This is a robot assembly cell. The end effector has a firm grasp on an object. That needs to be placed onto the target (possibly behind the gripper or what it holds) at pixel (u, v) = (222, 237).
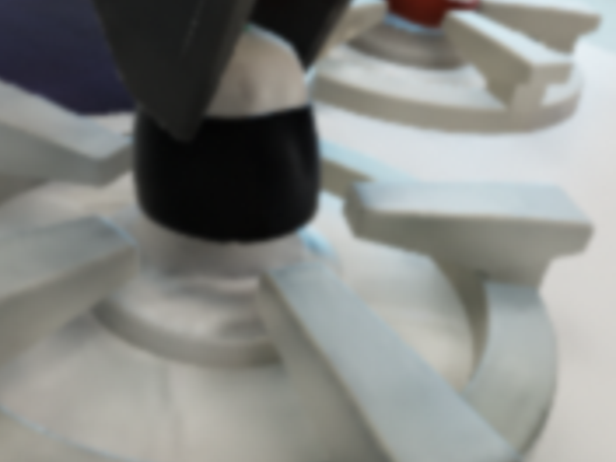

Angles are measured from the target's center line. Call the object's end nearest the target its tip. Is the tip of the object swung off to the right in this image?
Yes.
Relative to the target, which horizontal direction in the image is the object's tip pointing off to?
Right
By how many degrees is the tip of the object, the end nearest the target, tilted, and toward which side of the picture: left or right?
6° to the right
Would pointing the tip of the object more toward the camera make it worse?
Yes
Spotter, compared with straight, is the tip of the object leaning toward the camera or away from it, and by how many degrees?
Toward the camera, 9°
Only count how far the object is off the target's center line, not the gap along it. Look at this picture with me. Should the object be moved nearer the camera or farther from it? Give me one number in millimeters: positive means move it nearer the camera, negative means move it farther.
-6 mm
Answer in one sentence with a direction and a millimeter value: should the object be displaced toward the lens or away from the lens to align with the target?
It should be displaced 6 mm away from the lens.
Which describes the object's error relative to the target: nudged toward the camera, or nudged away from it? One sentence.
It's nudged toward the camera.
